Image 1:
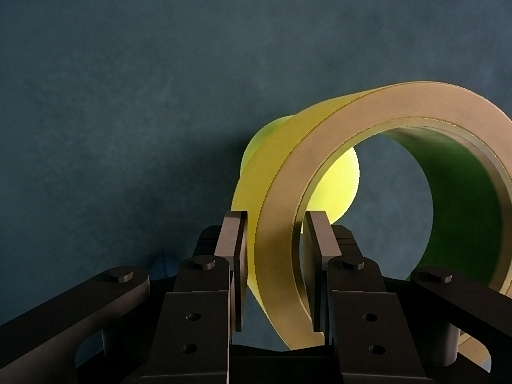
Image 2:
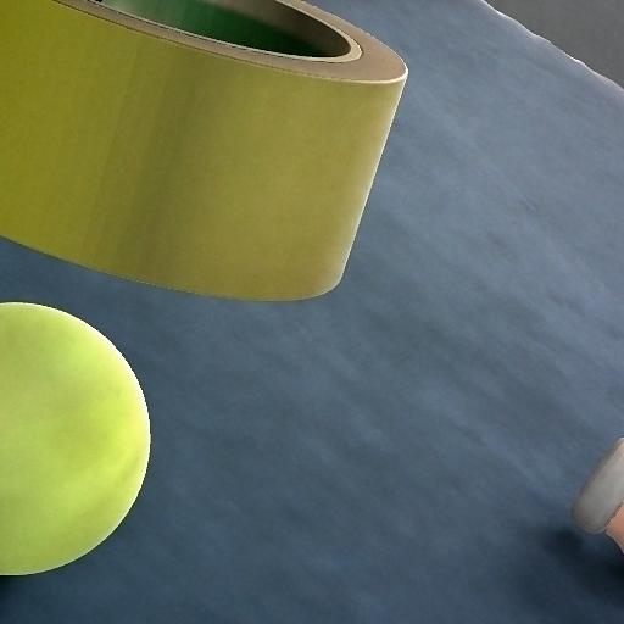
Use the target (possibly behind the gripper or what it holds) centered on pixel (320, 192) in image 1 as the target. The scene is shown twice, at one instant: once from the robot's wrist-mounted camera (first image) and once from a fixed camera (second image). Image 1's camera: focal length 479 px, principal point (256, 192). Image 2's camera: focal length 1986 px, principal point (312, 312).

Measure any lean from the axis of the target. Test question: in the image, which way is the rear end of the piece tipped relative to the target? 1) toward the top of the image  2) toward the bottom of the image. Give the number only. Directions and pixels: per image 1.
1
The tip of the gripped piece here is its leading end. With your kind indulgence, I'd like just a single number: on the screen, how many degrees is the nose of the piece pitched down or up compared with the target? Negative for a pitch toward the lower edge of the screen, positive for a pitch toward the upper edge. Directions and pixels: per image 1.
-12°
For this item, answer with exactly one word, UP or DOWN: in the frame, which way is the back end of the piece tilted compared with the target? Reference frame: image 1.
UP
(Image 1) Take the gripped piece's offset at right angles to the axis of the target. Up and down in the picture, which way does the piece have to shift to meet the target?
Down
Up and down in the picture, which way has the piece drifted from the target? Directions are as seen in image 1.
Up
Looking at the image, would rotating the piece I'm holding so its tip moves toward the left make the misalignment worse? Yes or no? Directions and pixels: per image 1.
No
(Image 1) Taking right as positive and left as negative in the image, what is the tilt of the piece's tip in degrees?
3°
